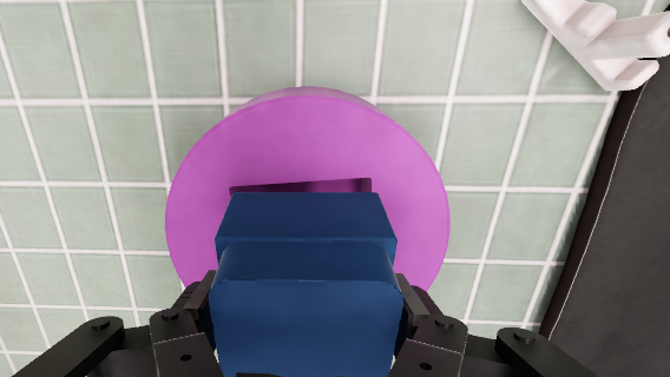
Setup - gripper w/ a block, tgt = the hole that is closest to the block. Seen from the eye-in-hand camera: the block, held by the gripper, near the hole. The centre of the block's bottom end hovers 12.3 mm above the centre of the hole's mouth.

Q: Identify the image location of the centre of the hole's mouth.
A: (303, 244)
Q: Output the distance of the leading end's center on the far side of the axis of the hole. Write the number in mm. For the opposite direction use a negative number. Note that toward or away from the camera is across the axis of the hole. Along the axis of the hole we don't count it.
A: -2
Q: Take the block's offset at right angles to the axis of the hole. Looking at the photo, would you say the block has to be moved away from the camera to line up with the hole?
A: Yes
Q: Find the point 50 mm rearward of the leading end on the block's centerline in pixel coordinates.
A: (303, 330)
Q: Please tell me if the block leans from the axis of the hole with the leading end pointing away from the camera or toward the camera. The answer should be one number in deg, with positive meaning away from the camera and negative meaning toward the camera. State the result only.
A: -4
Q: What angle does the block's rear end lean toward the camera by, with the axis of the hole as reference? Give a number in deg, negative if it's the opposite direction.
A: -4
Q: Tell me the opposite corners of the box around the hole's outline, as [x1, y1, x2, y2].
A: [228, 177, 372, 300]
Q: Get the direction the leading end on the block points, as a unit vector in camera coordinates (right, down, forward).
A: [0.07, -0.52, 0.85]
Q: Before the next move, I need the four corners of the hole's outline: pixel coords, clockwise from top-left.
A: (228, 186), (372, 177), (368, 296), (246, 300)
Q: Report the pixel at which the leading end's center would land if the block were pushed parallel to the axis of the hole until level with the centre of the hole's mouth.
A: (304, 241)
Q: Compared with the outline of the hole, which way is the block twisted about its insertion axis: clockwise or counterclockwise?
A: It's twisted clockwise.
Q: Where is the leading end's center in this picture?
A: (303, 253)
